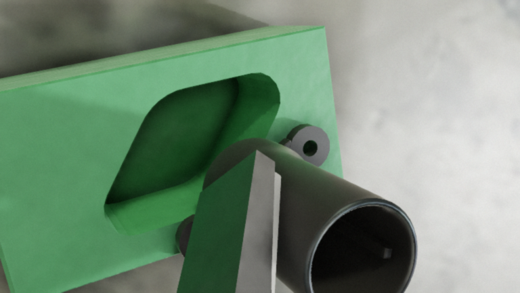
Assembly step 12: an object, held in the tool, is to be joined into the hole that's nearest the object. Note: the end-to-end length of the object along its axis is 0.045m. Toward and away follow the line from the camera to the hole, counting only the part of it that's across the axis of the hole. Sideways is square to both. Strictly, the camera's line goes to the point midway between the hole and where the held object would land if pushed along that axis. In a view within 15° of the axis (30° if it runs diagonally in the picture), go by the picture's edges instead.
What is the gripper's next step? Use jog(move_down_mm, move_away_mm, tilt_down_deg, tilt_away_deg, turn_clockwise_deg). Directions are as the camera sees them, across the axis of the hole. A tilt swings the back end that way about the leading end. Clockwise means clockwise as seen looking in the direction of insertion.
jog(-0.5, -15.7, -1, 0, 0)
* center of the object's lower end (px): [252, 189]
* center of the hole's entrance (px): [196, 152]
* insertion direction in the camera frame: [-0.41, -0.18, 0.89]
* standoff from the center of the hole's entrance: 1 mm
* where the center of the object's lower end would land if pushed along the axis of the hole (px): [249, 188]
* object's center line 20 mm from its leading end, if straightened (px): [293, 215]
